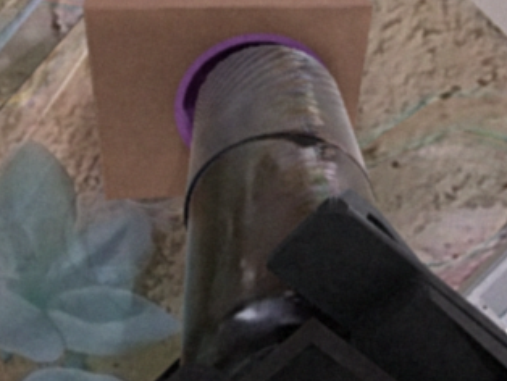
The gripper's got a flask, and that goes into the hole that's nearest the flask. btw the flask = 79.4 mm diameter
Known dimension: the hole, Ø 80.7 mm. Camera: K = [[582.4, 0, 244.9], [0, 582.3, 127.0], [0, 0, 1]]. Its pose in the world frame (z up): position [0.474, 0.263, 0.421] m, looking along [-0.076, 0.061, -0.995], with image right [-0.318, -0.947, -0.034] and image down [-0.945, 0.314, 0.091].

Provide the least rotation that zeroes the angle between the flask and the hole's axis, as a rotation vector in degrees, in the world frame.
[4, -6, 2]
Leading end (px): (268, 114)
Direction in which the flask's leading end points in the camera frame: [-0.02, -0.46, 0.89]

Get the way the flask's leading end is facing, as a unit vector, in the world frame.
[0.37, -0.07, -0.93]

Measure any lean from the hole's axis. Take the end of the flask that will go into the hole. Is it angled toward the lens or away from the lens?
Away from the lens

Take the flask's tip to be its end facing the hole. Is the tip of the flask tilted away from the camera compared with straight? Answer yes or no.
yes
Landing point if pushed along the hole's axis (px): (266, 107)
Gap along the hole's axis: 7.9 mm

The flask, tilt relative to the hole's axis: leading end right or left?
Right

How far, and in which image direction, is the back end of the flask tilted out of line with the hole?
4.6° to the left

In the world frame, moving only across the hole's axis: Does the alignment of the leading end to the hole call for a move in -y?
No
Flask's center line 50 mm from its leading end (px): (274, 161)
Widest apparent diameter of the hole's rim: 146 px
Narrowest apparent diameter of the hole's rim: 125 px
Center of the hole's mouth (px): (255, 108)
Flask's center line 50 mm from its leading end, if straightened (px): (284, 167)
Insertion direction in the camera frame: [-0.12, -0.52, 0.85]
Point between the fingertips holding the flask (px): (289, 275)
